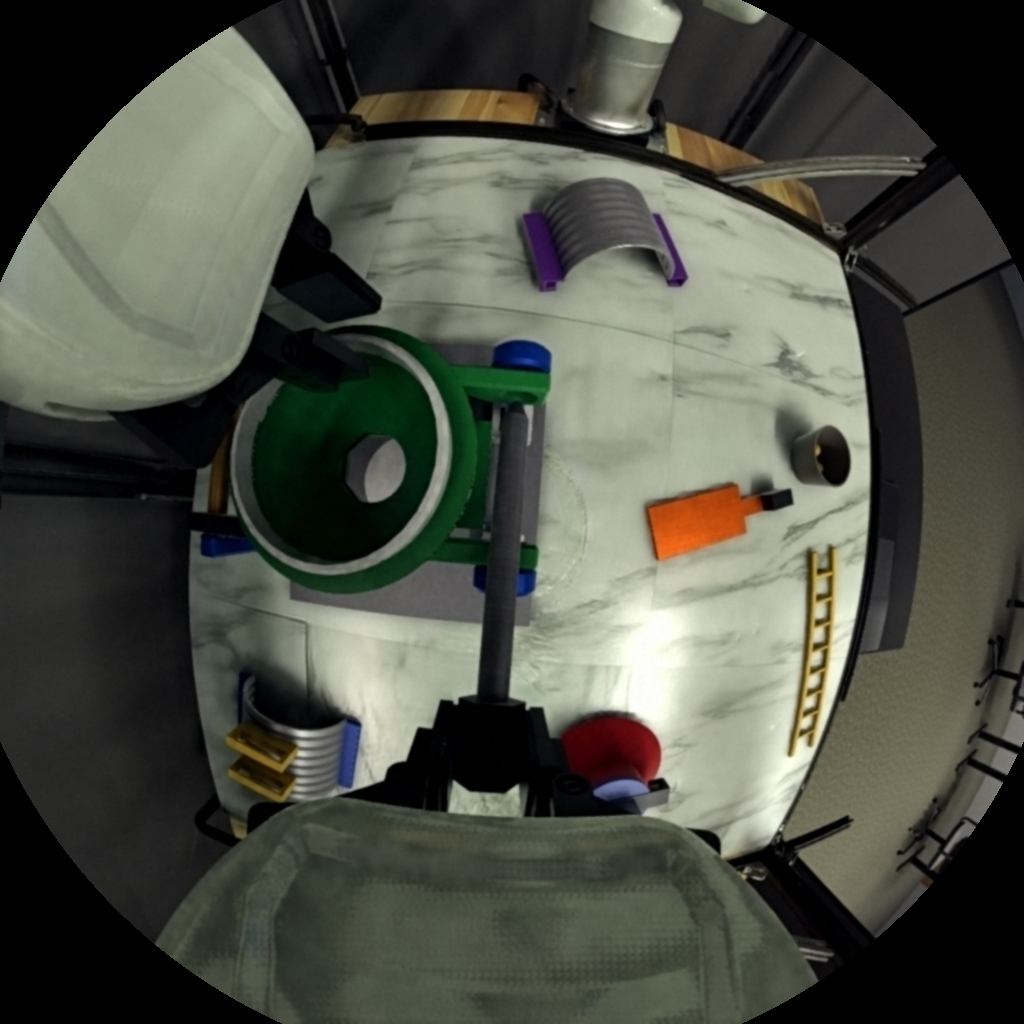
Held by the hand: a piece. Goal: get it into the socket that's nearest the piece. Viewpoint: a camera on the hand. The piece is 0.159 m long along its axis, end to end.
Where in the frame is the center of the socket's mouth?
[518, 397]
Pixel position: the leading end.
[516, 402]
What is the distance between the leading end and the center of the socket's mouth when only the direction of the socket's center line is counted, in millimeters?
3.5 mm
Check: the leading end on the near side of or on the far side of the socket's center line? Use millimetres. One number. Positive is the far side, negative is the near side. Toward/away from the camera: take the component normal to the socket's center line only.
-1.9
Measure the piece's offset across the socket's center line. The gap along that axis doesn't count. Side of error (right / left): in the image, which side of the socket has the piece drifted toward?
Left
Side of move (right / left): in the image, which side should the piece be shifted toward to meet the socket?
Right
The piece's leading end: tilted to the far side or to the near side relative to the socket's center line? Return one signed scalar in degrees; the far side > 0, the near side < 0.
17
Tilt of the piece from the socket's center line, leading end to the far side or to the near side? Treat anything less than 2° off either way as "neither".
Far side
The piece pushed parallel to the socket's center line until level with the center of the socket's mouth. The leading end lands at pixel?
[517, 395]
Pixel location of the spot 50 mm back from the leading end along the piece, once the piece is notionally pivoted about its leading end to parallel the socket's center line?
[508, 513]
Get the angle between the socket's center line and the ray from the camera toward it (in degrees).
72°
